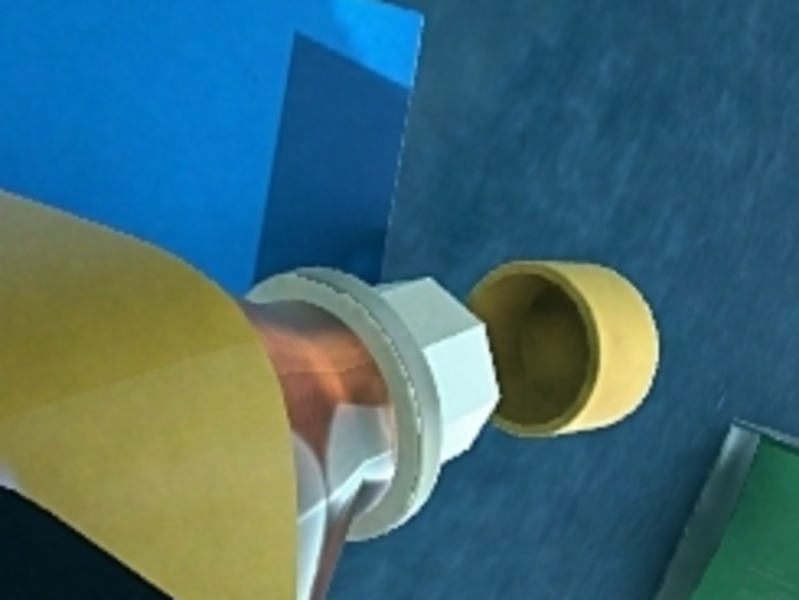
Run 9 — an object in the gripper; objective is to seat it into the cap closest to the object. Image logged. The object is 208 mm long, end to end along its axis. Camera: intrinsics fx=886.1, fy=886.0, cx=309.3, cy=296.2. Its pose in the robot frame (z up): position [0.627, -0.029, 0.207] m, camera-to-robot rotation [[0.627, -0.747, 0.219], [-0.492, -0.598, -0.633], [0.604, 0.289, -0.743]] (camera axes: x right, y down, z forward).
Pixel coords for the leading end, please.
(421, 365)

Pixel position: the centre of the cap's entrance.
(522, 348)

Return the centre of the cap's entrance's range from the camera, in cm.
15.5 cm

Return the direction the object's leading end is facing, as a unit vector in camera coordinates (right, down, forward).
[0.71, -0.22, 0.67]

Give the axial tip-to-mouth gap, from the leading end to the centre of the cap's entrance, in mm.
37 mm

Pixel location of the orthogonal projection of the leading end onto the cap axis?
(361, 358)

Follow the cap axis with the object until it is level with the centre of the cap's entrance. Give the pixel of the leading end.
(582, 353)

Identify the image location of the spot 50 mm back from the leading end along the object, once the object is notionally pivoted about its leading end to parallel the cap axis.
(65, 390)

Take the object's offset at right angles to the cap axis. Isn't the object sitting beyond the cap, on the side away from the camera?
No

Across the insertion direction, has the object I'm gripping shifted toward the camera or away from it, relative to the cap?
It has shifted toward the camera.

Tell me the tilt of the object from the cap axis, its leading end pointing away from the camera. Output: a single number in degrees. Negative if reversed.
3

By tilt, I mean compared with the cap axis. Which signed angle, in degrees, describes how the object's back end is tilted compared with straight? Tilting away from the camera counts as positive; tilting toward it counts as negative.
-3°

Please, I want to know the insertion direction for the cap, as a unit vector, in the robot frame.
[0.63, -0.78, 0.00]

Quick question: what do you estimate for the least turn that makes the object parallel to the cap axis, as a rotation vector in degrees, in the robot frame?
[-6, -5, -11]

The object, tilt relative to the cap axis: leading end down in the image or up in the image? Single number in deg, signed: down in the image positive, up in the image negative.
-13

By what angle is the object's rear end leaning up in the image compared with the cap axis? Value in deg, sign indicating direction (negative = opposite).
-13

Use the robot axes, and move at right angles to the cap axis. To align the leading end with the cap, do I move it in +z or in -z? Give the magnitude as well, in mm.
-z, 11 mm
